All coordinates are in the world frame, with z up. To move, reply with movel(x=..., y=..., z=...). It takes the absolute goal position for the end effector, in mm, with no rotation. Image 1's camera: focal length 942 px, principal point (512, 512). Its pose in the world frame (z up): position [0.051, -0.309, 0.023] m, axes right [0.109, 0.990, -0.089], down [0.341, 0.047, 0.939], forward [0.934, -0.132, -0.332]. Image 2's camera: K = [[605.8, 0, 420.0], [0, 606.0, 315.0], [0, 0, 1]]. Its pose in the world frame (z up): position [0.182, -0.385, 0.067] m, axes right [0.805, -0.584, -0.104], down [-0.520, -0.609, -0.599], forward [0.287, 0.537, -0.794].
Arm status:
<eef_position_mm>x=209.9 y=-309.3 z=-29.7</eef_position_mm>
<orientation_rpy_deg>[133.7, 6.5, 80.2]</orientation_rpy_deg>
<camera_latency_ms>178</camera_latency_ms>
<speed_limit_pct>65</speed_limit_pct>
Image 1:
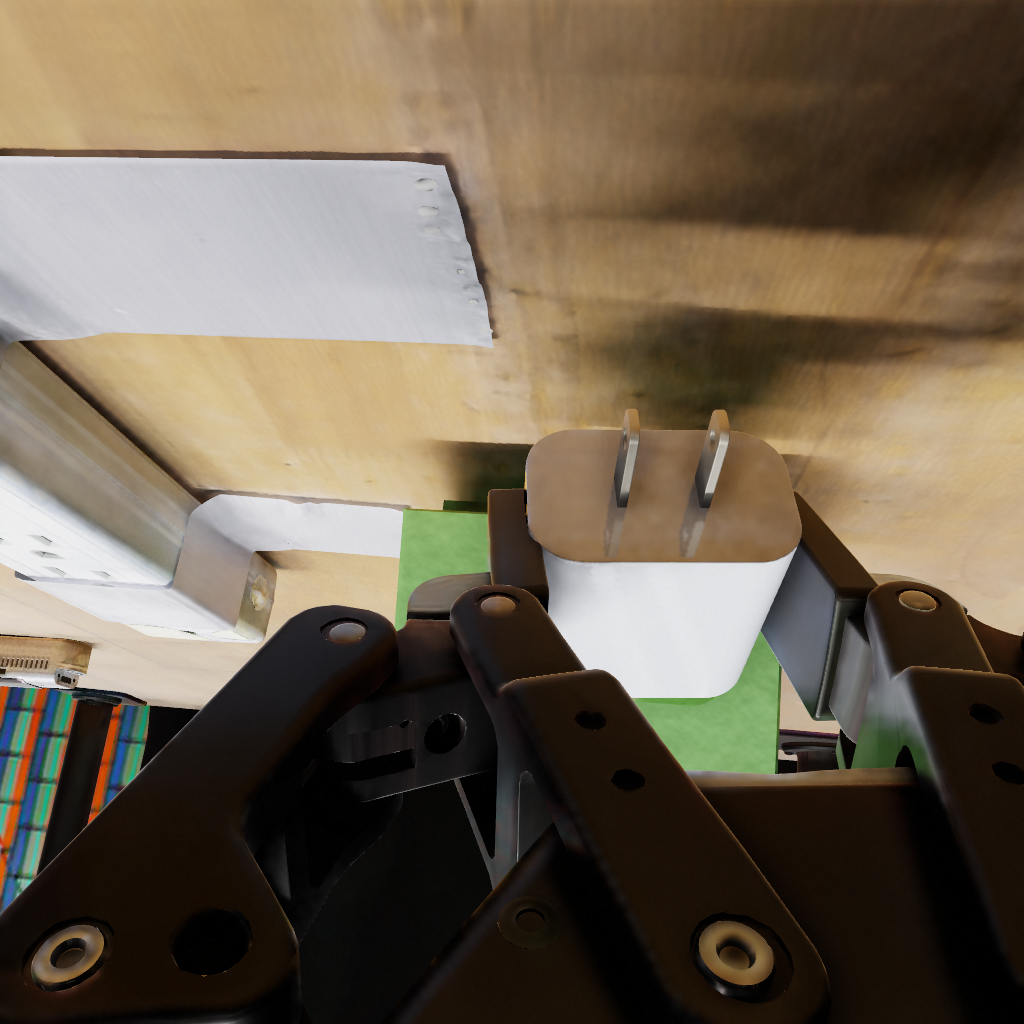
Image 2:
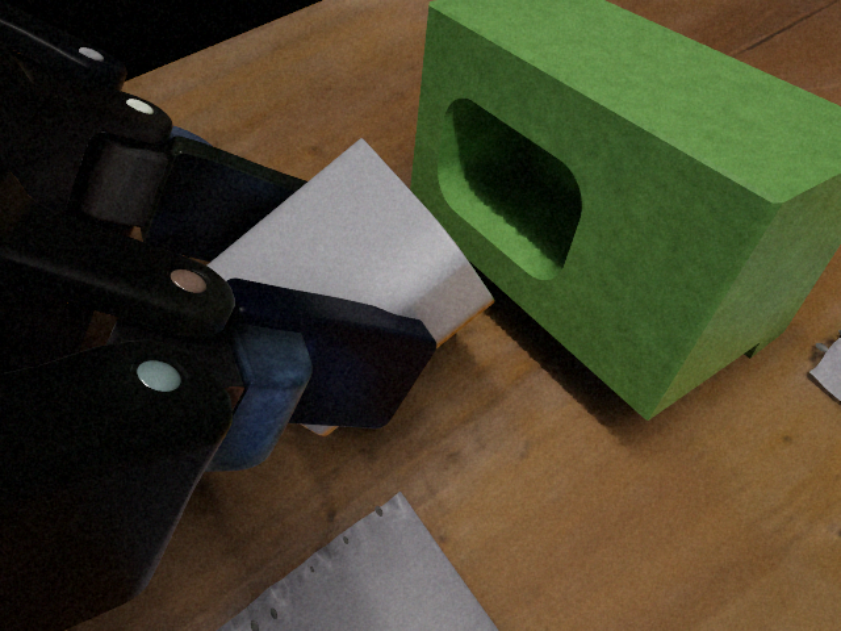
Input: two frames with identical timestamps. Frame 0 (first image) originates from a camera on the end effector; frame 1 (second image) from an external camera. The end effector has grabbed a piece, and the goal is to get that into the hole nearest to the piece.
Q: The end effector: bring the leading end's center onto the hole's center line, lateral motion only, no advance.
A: movel(x=210.0, y=-309.0, z=-29.3)
